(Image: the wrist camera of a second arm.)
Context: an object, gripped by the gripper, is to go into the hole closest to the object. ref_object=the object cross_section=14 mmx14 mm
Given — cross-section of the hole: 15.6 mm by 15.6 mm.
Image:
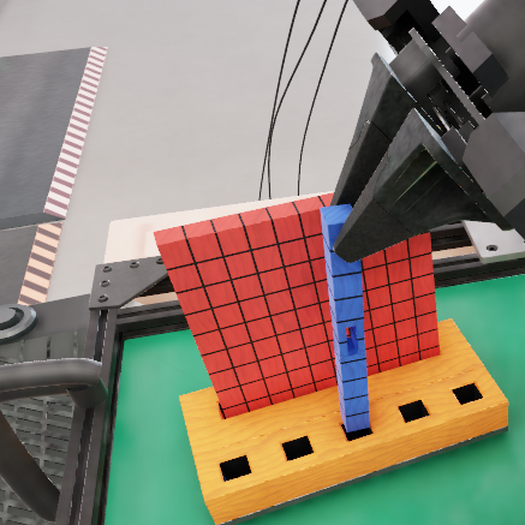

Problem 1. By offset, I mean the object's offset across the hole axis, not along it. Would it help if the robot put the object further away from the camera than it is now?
No
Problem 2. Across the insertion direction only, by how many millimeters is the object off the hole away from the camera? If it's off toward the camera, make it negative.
+2.1 mm
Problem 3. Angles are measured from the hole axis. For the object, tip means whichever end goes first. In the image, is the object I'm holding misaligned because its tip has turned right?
No
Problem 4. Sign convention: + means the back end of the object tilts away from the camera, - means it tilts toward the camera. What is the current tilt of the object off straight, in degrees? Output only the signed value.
-3.8
